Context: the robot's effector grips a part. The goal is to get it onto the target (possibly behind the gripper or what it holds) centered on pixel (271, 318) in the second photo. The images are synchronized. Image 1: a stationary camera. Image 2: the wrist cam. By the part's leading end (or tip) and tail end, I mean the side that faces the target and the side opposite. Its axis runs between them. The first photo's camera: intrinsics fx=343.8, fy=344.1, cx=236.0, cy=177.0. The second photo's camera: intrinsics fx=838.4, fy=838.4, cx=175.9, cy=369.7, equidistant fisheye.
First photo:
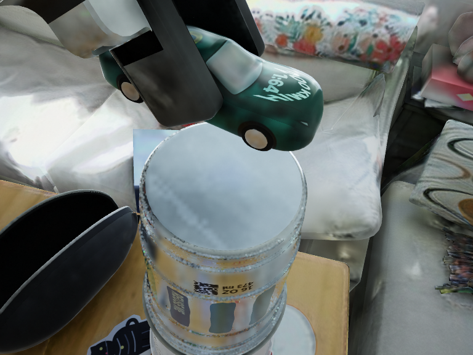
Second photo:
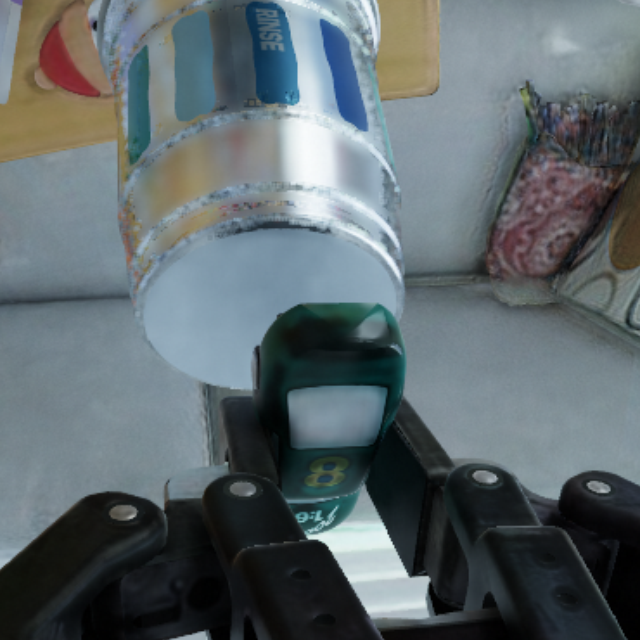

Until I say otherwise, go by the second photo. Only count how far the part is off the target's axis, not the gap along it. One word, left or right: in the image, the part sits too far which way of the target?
right
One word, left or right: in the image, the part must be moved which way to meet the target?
left
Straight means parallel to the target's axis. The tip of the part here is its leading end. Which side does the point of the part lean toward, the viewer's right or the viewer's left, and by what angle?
The viewer's left, 1.6°
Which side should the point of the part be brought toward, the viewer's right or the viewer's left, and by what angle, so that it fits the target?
The viewer's right, 1.6°
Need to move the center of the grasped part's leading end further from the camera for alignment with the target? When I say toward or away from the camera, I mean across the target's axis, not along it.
Yes
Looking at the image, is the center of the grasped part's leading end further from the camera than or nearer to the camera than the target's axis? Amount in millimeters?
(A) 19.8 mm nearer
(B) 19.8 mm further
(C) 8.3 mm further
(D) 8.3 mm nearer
D
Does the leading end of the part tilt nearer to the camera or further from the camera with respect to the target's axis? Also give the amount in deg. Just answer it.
1.0° further
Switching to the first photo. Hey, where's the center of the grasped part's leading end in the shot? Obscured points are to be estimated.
(209, 99)
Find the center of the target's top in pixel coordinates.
(224, 177)
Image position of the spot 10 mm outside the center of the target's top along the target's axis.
(226, 161)
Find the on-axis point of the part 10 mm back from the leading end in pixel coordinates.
(209, 73)
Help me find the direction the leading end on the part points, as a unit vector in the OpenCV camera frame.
[-0.06, 0.62, 0.78]
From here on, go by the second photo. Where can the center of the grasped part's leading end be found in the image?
(307, 411)
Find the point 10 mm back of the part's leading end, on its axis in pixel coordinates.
(313, 452)
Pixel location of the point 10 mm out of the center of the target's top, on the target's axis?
(275, 351)
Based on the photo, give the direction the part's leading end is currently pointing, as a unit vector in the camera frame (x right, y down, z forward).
[-0.04, -0.80, 0.59]
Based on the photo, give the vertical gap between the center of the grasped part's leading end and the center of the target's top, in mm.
32.4
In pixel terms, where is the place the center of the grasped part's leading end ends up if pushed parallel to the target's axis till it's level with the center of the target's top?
(292, 293)
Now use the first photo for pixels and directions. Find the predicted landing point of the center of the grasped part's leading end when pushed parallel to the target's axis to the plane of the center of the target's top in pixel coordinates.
(208, 161)
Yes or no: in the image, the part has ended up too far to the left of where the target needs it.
Yes
